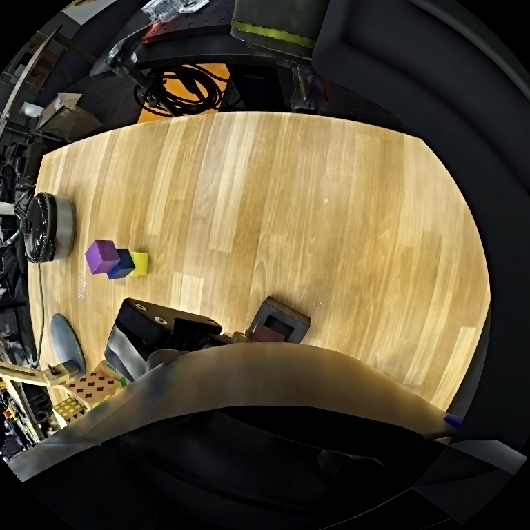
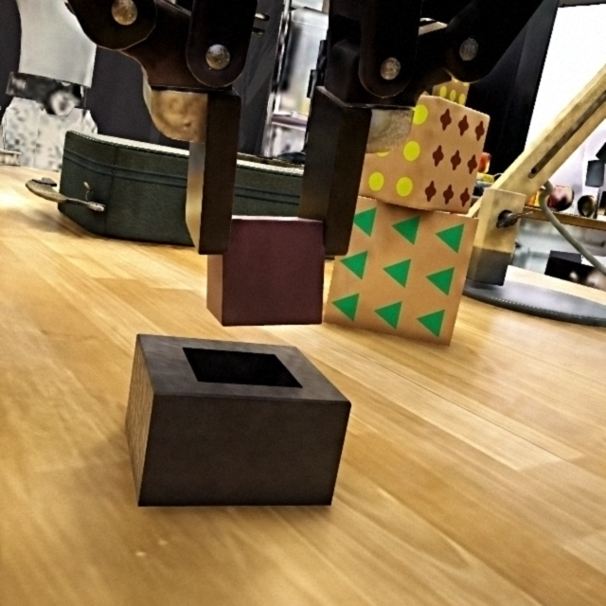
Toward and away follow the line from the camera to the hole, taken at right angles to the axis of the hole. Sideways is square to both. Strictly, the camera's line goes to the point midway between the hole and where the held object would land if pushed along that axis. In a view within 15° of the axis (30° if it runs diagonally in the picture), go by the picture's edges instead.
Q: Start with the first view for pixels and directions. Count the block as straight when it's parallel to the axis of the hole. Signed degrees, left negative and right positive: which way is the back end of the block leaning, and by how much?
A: +6.7°
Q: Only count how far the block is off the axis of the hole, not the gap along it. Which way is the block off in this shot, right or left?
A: It's off to the left.
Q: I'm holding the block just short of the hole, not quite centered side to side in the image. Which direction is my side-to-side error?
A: Leftward.
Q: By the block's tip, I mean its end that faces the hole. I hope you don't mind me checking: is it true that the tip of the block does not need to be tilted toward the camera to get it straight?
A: Yes
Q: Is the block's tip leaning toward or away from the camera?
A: It's leaning toward the camera.
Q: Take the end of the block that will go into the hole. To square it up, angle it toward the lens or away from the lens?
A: Away from the lens
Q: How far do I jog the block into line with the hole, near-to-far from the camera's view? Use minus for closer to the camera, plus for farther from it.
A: -5 mm
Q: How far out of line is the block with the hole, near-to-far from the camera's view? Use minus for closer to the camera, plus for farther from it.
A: +5 mm
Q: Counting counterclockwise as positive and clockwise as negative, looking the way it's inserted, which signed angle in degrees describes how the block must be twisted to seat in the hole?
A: 2.2°
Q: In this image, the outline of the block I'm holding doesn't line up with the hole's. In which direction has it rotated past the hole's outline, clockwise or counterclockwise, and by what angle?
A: Clockwise, 2.2°.
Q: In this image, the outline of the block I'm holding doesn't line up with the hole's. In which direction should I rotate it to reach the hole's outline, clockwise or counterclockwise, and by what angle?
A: Counterclockwise, 2.2°.
